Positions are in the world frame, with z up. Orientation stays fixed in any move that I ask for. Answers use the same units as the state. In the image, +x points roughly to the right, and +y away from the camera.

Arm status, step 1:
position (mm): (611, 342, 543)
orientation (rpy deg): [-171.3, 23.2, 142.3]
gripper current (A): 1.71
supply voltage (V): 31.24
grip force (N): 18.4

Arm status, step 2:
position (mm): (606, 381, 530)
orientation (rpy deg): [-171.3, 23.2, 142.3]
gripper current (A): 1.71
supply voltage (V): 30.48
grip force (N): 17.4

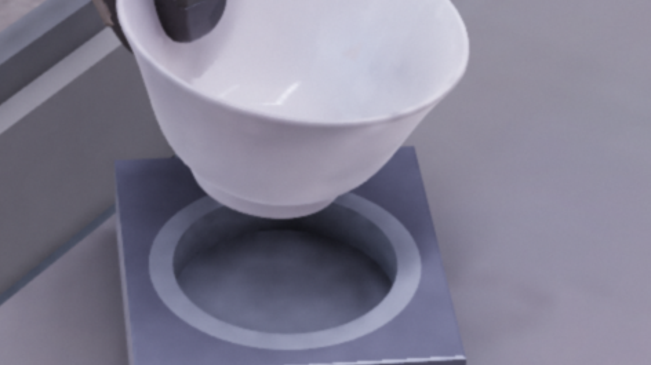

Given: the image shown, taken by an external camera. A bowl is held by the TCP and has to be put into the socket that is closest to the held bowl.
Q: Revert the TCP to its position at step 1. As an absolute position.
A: (611, 342, 543)

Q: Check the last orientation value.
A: [-171.3, 23.2, 142.3]
